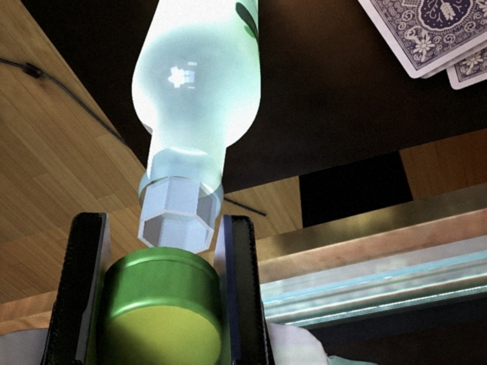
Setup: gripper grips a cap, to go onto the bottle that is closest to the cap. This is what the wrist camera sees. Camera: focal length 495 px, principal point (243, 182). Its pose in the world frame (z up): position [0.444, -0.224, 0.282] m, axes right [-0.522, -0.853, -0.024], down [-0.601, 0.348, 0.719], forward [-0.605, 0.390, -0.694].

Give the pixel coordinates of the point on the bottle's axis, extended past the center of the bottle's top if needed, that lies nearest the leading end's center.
(162, 320)

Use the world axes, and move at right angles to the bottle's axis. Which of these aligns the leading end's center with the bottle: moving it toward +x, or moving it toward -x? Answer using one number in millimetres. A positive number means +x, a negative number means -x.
-10.1

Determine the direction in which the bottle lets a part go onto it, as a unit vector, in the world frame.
[0.00, 0.00, -1.00]

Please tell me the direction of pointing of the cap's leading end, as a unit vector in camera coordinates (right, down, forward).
[-0.11, -0.53, 0.84]

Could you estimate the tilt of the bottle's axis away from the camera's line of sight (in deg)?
52.7°

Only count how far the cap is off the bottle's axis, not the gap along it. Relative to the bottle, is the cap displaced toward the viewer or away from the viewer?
Toward the viewer

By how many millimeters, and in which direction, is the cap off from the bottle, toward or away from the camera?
12.7 mm toward the camera

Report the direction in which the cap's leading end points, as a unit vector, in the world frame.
[-0.13, 0.24, -0.96]

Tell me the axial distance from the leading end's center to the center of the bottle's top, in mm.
26.8 mm

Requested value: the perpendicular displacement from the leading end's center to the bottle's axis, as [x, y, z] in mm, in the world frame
[-10.1, 7.7, 0.0]

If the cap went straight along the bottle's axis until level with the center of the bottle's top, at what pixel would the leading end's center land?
(175, 205)

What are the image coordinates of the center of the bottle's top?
(175, 234)

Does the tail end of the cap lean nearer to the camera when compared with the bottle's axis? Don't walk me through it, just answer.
Yes

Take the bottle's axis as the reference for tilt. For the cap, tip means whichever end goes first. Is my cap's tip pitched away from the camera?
Yes.

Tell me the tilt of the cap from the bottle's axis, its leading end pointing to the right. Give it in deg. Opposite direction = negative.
-5.1

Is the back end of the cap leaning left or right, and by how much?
Right, 5.1°

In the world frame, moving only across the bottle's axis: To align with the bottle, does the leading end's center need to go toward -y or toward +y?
+y

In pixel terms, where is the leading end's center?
(161, 293)

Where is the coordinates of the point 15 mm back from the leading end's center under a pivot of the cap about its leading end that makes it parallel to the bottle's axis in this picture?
(151, 356)

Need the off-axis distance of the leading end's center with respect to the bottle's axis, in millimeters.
12.8 mm
